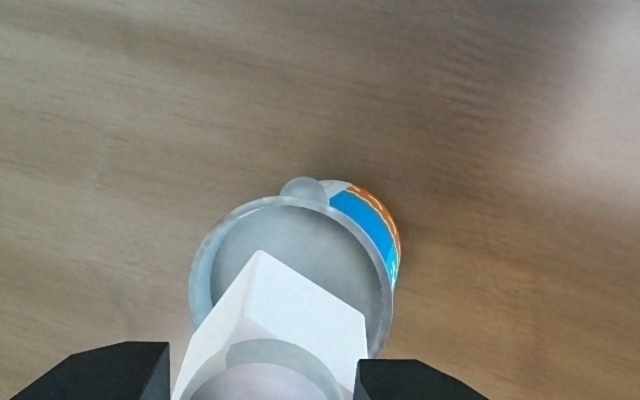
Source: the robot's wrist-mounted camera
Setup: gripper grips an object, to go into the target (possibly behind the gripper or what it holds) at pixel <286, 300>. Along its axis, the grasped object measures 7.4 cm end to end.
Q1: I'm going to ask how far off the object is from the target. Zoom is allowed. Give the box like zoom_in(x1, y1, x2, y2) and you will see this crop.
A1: zoom_in(100, 10, 490, 400)
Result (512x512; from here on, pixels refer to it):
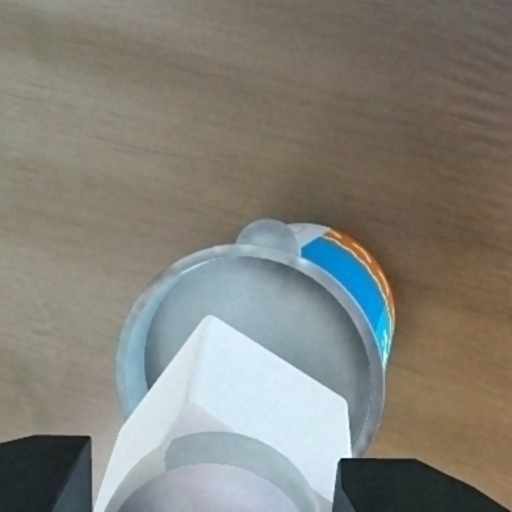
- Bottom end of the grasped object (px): (236, 419)
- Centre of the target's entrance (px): (245, 381)
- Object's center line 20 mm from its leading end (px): (230, 447)
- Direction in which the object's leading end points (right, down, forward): [-0.02, -0.02, 1.00]
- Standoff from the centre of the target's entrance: 22.7 mm
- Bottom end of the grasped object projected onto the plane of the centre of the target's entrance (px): (260, 387)
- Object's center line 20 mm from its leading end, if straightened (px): (207, 456)
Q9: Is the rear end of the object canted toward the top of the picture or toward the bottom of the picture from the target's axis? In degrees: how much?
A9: 5.2° up
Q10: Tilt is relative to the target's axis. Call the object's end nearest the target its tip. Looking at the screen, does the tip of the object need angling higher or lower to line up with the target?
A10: Higher
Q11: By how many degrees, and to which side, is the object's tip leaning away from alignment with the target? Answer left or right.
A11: 11.7 degrees, left
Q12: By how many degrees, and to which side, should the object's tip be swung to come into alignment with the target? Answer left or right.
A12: 11.7 degrees, right
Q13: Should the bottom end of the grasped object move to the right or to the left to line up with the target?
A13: Left
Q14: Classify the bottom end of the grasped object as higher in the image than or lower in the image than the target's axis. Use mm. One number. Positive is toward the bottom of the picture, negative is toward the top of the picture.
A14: +1.3
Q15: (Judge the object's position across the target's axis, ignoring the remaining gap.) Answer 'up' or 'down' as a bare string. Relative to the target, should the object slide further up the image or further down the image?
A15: up
